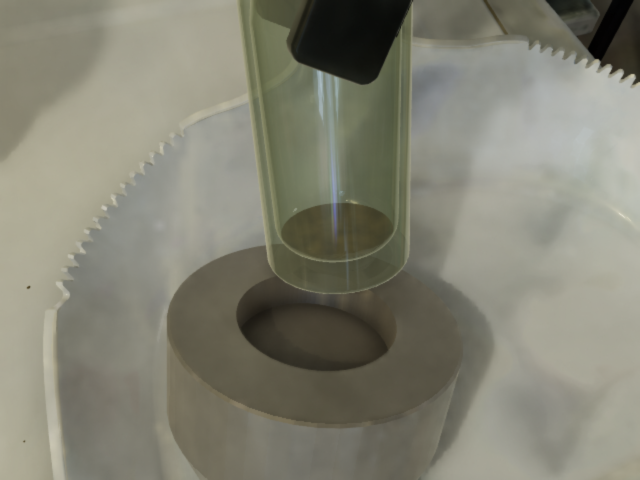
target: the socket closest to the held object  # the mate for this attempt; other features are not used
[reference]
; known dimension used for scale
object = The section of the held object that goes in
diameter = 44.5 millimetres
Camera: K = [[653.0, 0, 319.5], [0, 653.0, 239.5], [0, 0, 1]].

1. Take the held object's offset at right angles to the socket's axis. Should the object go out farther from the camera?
No
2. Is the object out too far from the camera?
Yes
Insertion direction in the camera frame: [-0.11, 0.86, 0.49]
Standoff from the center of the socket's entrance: 4.8 mm
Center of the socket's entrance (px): [317, 316]
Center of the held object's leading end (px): [338, 255]
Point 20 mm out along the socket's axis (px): [325, 256]
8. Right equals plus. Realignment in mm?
-3.6 mm
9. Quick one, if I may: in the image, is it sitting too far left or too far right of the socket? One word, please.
right
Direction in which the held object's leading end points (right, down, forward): [0.06, 0.85, 0.52]
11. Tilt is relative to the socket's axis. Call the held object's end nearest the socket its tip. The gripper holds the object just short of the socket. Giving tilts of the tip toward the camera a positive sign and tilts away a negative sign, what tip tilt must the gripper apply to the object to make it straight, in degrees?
+3°
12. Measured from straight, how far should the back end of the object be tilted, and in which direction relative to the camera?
3°, away from the camera
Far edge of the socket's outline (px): [323, 274]
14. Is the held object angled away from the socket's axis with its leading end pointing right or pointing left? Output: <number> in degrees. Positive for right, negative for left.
+10
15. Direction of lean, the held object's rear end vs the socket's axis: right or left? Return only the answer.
Left
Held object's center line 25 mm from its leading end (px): [334, 184]
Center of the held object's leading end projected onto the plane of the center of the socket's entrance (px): [336, 268]
